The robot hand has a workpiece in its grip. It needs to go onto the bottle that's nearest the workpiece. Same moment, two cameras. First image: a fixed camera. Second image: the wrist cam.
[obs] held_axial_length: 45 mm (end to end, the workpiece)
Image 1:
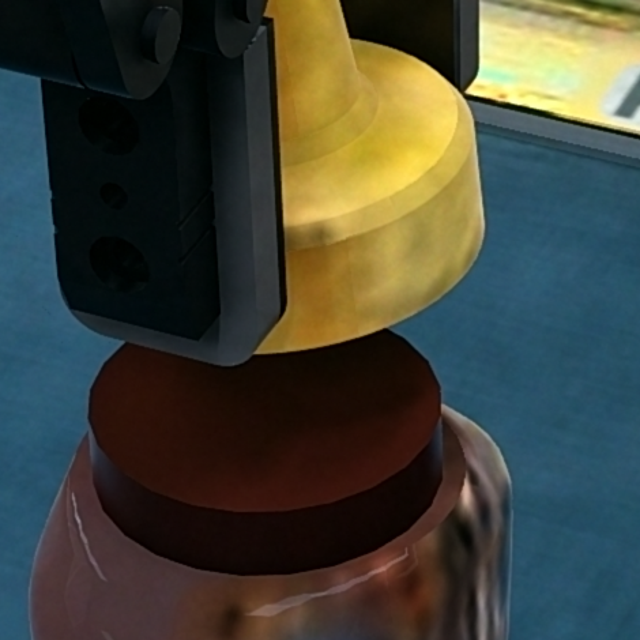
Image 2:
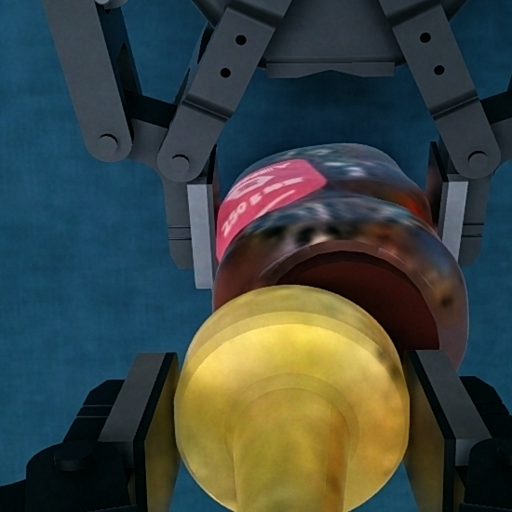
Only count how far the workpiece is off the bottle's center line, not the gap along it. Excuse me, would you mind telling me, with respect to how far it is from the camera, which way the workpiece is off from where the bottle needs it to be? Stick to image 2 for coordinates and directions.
Too far from the camera
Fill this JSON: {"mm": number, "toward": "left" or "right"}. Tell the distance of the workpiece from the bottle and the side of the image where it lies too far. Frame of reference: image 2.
{"mm": 11.9, "toward": "left"}
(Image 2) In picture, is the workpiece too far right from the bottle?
No
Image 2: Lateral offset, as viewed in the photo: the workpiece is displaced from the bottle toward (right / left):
Left
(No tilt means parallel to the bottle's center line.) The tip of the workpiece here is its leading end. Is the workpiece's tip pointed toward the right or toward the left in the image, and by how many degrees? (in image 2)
Toward the right, 2°
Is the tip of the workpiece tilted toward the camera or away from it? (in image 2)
toward
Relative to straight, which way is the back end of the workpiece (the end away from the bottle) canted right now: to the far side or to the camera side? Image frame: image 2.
Far side
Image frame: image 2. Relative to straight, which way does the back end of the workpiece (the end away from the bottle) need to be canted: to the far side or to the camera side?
Camera side
